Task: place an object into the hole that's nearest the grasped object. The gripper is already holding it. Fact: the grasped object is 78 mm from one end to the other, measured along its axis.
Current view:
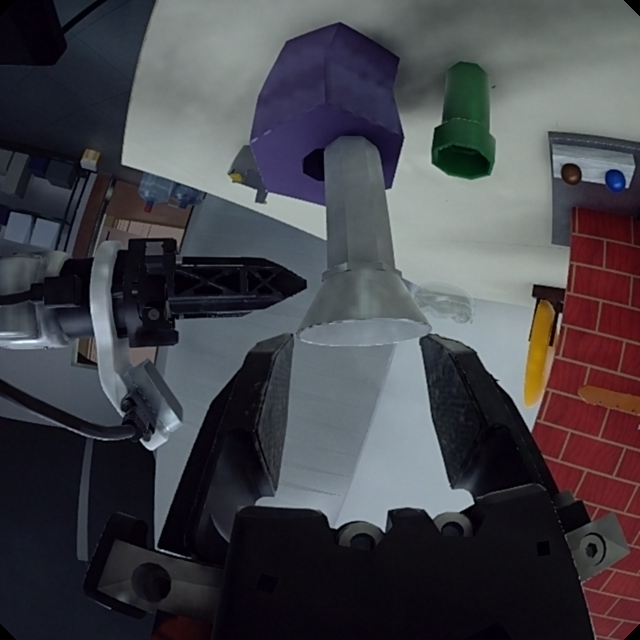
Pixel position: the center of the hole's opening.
(328, 165)
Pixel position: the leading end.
(350, 152)
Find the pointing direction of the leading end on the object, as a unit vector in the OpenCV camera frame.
[-0.01, -0.97, 0.24]
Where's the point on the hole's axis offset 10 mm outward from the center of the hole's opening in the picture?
(328, 182)
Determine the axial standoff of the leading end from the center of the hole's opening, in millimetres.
1.2
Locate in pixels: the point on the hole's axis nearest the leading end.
(328, 167)
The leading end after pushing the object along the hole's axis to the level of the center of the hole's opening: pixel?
(350, 150)
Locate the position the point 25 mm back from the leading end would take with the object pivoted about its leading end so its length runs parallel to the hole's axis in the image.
(354, 198)
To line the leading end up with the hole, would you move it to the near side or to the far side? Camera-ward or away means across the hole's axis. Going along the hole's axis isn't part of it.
Far side
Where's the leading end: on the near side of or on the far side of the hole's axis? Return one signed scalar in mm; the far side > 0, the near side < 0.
-9.3
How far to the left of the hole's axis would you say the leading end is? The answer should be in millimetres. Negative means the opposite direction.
-10.2
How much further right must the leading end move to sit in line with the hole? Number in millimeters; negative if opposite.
-10.2
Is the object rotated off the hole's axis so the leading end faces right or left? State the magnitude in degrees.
0 degrees
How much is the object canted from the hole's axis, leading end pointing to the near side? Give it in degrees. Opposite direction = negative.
-1
